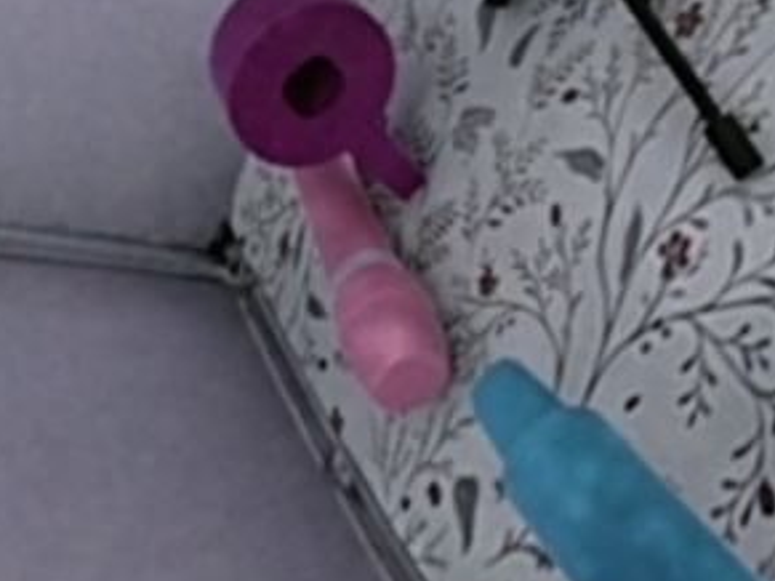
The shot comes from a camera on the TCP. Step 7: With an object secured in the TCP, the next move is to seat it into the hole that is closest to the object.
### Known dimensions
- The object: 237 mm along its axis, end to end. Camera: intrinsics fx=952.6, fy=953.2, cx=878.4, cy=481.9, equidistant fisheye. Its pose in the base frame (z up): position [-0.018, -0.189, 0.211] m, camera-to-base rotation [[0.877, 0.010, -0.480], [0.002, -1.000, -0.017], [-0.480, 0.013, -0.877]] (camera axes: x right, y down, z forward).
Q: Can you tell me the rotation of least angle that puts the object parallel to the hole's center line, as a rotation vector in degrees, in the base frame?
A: [3, 4, -5]
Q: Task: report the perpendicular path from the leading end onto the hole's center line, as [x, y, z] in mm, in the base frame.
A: [3.4, 4.1, -7.8]
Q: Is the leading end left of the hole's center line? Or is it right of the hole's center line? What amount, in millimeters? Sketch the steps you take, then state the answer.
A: Leading end at (496, 383), hole at (314, 87)
Gap along the axis ≈ 201.8 mm
Pushed straight in, it lands at (293, 94)
Its miss has a component of 21.8 px left
Scale that way ≈ 2.4 px/mm
Offset = 21.8 / 2.4 = 9.1 mm
So: 9.1 mm left
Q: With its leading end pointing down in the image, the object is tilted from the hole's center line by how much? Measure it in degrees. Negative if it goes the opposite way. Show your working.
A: Leading end at (496, 383)
50 mm back along its center line: (585, 492)
If it were straight, that would be at (591, 505)
The difference has a component of 13.1 px up in the image
At about 2.2 px/mm, that's 13.1 / 2.2 = 6.0 mm
Its rear end leans asin(6.0 / 50) = 7° that way, so its leading end points down in the image
So: 7
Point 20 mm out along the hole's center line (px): (327, 106)
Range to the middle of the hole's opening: 42.9 cm
